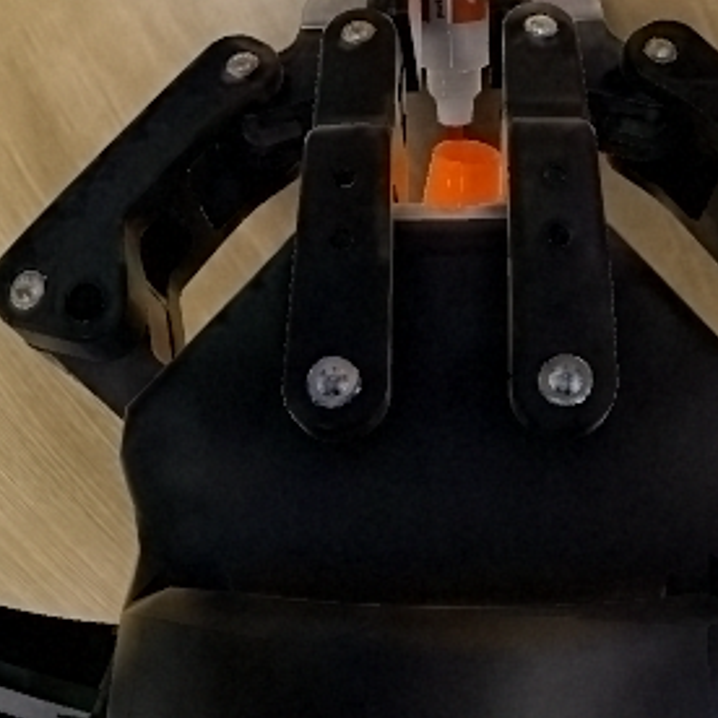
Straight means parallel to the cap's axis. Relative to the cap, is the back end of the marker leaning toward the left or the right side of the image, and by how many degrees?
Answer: Toward the left side, 6 degrees
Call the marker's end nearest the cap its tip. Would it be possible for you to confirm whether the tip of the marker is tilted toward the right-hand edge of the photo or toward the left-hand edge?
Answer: It is tilted toward the right-hand edge.
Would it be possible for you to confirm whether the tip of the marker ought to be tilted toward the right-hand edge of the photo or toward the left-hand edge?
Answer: It ought to be tilted toward the left-hand edge.
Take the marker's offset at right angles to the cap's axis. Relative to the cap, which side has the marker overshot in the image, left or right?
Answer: Left
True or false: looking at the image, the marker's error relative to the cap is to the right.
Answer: False
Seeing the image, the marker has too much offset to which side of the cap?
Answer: The left
